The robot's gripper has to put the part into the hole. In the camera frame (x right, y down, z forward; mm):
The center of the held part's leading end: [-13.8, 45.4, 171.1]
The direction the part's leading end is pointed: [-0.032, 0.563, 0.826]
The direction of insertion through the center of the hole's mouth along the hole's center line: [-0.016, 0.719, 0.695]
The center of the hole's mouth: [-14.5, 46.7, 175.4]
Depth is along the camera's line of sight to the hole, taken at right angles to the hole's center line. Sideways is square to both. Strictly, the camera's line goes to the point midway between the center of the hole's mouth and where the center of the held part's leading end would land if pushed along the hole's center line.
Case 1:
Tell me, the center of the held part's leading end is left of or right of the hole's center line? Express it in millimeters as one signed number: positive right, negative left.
0

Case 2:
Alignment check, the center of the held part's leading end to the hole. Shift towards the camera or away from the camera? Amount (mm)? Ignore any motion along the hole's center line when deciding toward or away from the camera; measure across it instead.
away, 2 mm

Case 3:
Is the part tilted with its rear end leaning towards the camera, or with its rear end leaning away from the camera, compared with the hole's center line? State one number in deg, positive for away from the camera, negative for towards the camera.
-12
